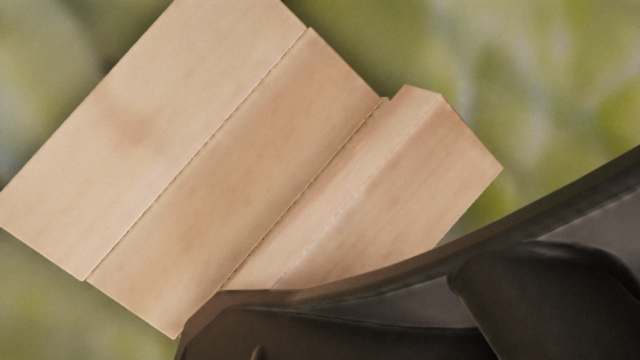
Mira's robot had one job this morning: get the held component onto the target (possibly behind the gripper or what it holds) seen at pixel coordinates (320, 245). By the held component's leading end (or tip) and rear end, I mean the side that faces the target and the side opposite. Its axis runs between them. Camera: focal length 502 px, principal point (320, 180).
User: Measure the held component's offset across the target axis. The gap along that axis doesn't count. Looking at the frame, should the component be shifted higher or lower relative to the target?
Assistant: Lower

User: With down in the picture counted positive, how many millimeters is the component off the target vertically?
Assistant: -3 mm

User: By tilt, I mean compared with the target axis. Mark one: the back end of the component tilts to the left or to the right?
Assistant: right

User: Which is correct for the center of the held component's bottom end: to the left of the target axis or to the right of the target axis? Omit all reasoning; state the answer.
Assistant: right

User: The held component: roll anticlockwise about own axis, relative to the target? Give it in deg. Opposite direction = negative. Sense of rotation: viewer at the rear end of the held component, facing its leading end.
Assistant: 1

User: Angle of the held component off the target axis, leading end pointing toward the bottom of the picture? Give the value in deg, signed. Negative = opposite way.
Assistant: -9

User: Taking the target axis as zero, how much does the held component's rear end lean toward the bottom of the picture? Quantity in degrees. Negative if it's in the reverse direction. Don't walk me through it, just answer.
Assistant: 9
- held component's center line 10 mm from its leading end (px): (345, 258)
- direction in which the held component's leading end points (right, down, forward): [-0.33, -0.30, 0.89]
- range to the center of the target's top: 12.2 cm
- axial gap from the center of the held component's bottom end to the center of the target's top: 0.005 m
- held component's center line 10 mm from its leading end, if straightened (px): (341, 252)
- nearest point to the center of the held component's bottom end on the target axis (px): (326, 252)
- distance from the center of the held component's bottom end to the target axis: 0.003 m
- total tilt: 10°
